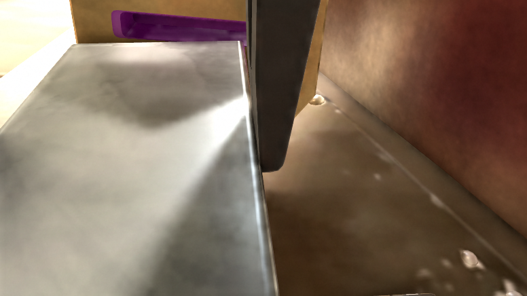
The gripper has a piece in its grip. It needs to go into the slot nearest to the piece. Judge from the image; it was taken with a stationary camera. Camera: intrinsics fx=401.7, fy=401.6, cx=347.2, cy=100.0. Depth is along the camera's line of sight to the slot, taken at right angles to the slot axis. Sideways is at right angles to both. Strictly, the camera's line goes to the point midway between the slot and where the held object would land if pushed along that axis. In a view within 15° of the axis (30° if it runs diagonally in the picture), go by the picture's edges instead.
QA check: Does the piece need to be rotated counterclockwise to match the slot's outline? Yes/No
No
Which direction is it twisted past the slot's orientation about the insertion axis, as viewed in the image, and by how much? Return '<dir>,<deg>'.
counterclockwise,5
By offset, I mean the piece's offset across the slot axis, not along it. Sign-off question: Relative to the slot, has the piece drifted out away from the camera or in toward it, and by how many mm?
Out away from the camera, 7 mm
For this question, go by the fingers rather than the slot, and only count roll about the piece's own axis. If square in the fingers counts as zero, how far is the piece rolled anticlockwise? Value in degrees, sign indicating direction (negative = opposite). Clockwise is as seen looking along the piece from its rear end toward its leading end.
-1
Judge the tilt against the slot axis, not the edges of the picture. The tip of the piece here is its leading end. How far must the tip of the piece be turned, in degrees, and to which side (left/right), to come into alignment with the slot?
3 degrees, right
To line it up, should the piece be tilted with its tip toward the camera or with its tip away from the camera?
Tilt it 2° with its tip toward the camera.
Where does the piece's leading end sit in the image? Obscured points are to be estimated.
[162, 52]
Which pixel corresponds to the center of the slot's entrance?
[206, 31]
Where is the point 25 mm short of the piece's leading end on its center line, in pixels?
[146, 102]
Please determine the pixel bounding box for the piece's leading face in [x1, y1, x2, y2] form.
[70, 40, 244, 63]
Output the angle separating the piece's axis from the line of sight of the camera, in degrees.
23
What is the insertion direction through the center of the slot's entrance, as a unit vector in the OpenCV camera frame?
[-0.20, -0.49, 0.85]
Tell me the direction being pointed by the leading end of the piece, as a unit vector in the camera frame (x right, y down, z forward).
[-0.27, -0.48, 0.84]
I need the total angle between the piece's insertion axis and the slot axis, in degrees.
4
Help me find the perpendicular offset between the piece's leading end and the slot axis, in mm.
10
